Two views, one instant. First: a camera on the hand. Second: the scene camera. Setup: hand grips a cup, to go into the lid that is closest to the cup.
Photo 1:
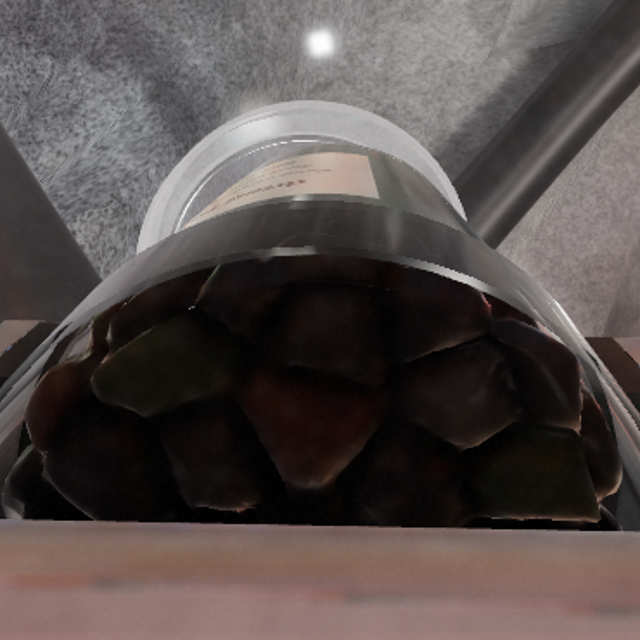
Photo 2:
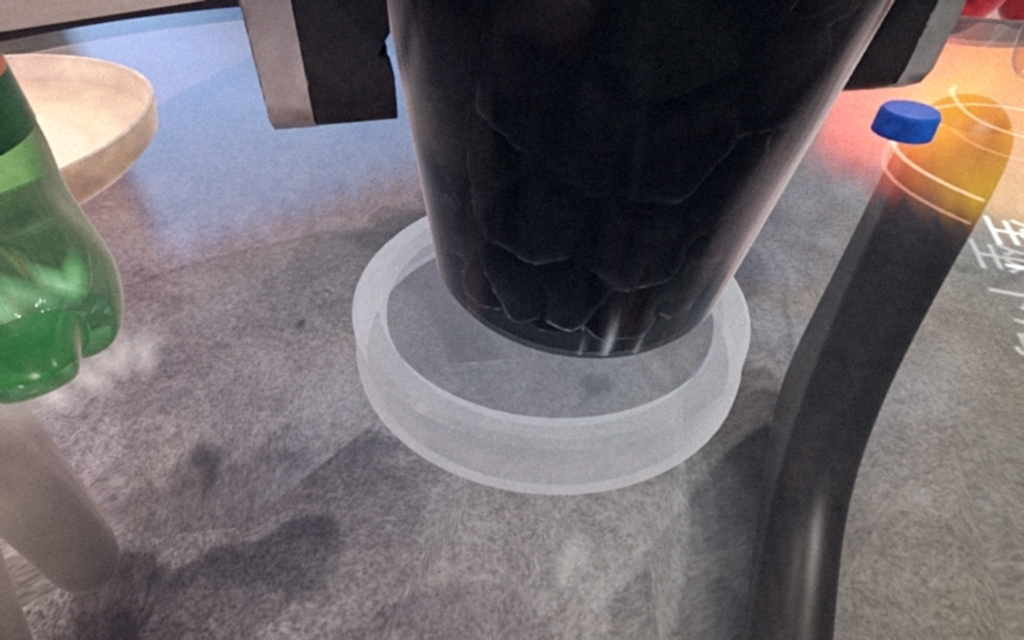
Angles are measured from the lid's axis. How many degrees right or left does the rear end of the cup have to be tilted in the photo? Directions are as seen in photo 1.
2° left.
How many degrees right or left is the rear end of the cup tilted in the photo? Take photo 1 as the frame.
2° right.
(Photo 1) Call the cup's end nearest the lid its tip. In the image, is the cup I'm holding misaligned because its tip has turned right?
No
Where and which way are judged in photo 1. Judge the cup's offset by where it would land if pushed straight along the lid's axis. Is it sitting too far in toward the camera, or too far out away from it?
Too far in toward the camera
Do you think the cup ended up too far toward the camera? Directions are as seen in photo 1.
Yes
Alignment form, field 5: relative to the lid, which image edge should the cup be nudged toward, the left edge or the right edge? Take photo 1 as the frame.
Left edge
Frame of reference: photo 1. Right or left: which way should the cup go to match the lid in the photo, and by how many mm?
Left, 5.6 mm
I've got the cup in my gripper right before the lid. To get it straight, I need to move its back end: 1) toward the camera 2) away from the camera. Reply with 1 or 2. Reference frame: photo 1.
1
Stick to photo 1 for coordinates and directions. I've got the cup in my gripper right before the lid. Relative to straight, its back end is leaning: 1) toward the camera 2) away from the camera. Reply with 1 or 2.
2
